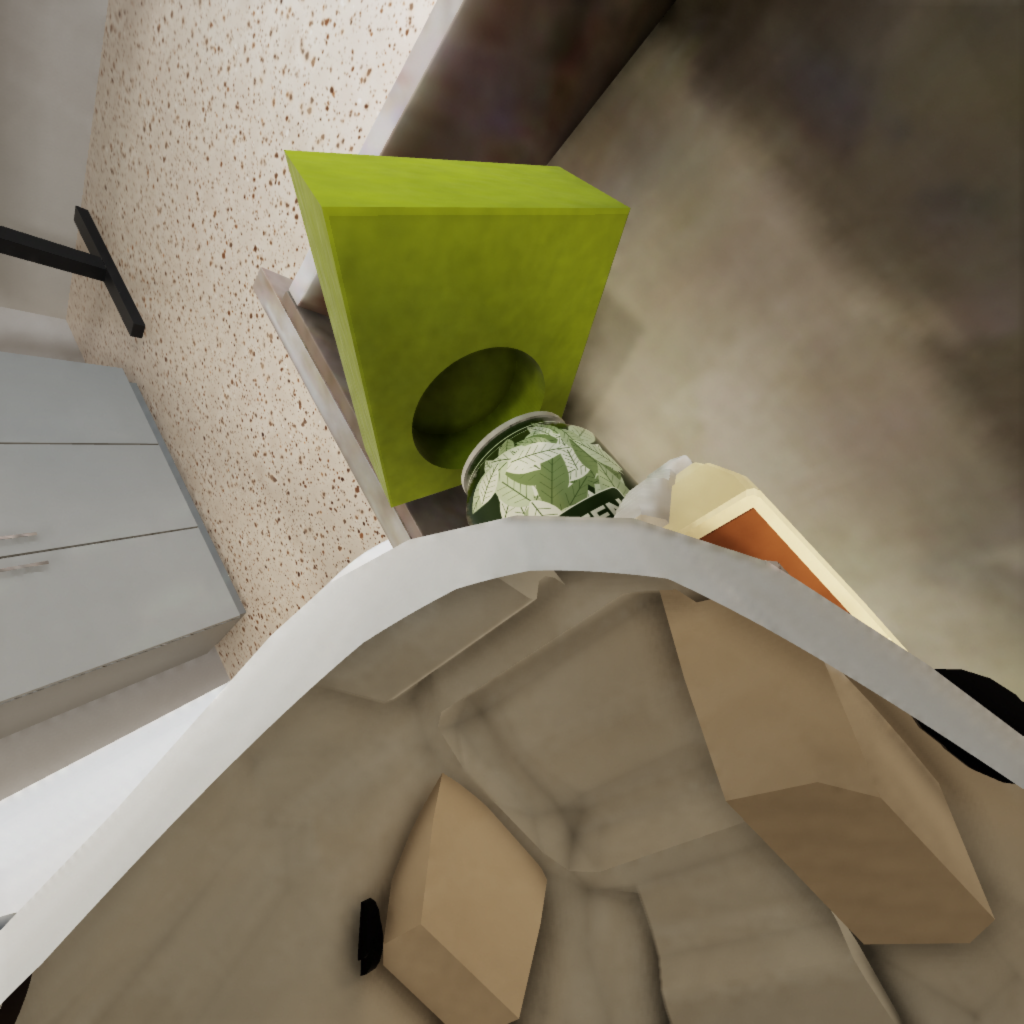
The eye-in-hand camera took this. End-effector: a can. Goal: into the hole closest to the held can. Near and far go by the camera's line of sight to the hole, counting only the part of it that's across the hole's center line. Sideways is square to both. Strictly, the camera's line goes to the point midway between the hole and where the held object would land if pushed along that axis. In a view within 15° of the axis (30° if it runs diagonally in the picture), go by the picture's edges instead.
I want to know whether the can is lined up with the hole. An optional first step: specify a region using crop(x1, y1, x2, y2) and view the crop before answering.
crop(350, 270, 630, 550)
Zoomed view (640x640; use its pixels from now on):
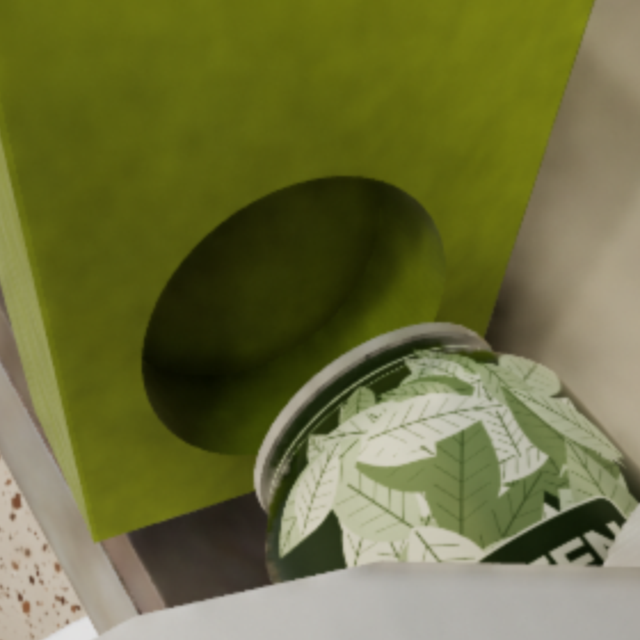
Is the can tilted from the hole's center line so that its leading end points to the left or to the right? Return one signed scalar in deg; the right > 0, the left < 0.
0
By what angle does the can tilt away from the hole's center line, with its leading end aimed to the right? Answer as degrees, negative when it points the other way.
0
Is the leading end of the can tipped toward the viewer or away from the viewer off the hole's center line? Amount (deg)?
Toward, 1°
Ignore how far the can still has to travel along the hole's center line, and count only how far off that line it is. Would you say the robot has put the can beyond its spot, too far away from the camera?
Yes
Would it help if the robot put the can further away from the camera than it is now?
No
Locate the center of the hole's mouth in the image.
(303, 335)
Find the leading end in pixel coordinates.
(376, 431)
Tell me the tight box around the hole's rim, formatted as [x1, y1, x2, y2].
[142, 176, 445, 455]
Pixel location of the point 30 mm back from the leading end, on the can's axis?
(457, 545)
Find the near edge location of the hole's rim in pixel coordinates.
(222, 221)
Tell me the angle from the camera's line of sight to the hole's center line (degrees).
49°
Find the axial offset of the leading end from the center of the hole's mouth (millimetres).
27.5 mm
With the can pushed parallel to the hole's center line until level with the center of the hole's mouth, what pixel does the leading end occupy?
(314, 344)
